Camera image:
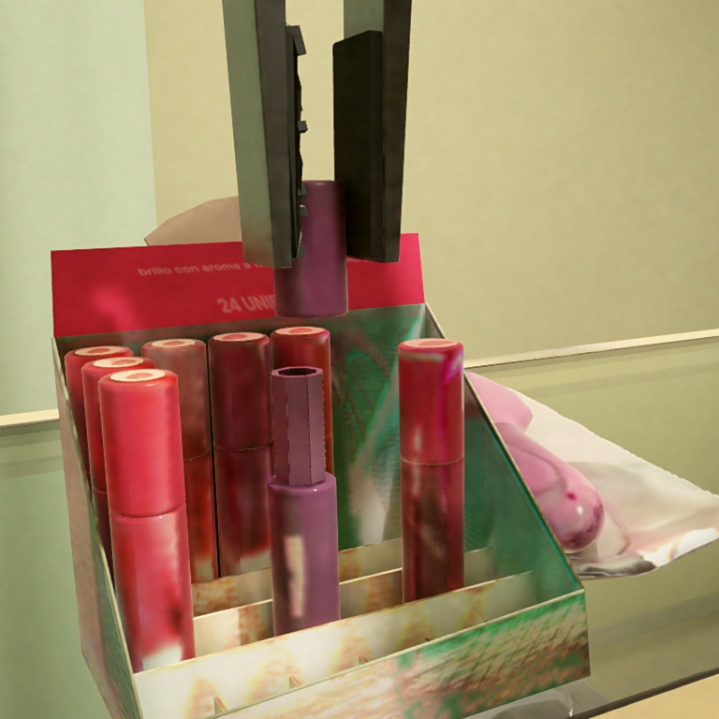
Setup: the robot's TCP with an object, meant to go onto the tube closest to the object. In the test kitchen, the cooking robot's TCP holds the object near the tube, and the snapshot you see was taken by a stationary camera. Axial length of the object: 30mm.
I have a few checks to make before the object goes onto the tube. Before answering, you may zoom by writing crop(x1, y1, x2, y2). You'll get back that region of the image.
crop(160, 140, 470, 450)
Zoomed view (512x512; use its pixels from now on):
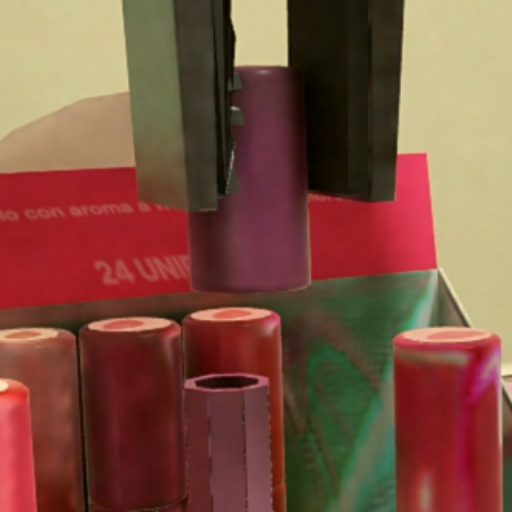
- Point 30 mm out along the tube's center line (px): (218, 173)
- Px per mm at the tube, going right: 6.9
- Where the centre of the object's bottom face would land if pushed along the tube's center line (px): (254, 387)
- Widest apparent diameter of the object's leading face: 121 px
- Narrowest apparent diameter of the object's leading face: 11 px
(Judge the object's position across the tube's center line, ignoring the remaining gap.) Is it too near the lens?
Yes
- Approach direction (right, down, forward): [0.02, 0.98, 0.19]
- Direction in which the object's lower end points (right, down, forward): [0.03, 0.99, 0.14]
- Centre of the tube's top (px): (226, 382)
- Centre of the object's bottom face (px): (250, 288)
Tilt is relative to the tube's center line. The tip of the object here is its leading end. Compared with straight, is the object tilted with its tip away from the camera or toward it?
It's tilted with its tip toward the camera.
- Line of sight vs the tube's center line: 79 deg
